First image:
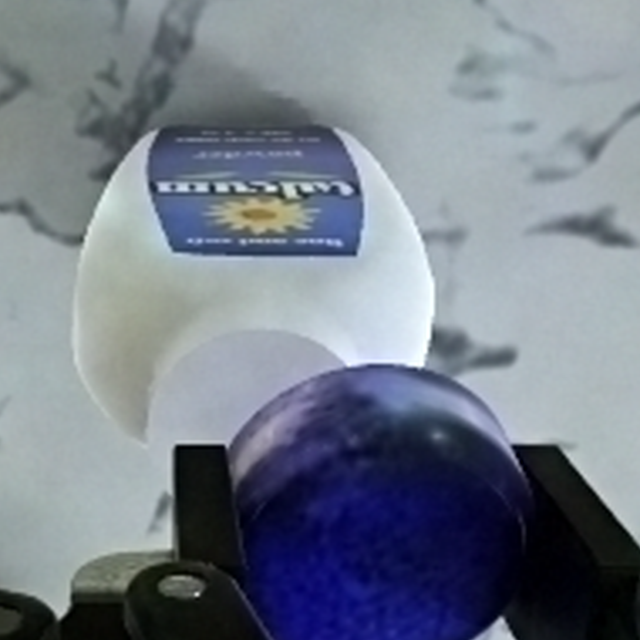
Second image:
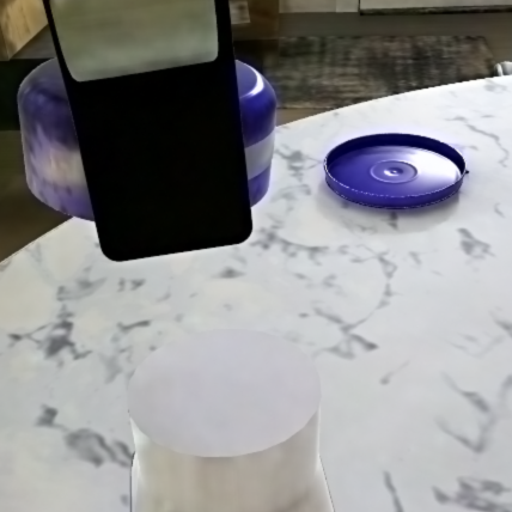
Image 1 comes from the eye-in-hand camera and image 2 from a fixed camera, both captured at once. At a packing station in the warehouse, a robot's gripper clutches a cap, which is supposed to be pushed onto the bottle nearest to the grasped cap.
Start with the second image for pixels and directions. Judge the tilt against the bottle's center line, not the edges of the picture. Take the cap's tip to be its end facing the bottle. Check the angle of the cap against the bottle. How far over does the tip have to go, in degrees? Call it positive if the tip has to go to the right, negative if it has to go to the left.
+6°
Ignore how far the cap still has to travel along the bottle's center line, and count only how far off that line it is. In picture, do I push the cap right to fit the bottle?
Yes
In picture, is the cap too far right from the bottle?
No
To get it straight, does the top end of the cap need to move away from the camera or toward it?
Toward
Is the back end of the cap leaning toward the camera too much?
No
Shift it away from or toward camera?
Toward
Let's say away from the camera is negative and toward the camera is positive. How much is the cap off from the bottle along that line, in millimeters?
-13 mm
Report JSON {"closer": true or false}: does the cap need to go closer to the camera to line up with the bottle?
{"closer": true}
